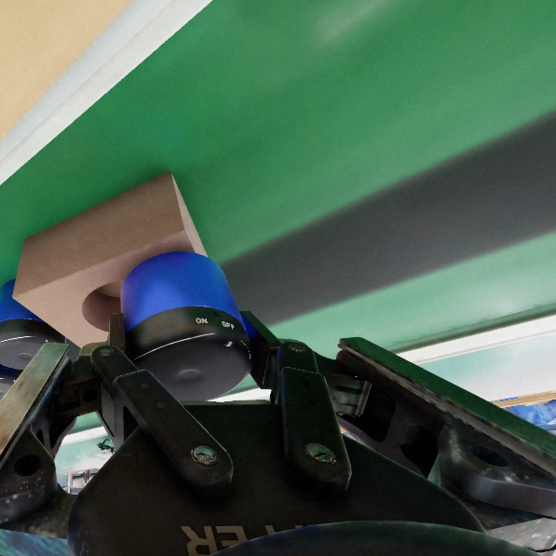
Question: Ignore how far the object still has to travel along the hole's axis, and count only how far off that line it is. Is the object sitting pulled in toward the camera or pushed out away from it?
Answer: Pulled in toward the camera, 20.1 mm.
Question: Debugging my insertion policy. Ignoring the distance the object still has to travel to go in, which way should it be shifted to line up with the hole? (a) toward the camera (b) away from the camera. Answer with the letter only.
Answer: b
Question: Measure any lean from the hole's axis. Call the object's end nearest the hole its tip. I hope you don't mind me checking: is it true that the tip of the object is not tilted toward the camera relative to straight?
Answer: Yes
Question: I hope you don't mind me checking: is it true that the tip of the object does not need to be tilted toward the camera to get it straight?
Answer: No
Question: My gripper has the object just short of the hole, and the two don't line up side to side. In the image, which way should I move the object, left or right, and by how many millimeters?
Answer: Left, 26.9 mm
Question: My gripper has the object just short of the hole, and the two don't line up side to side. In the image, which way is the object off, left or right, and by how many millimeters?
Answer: Right, 26.9 mm
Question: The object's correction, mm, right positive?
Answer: -26.9 mm
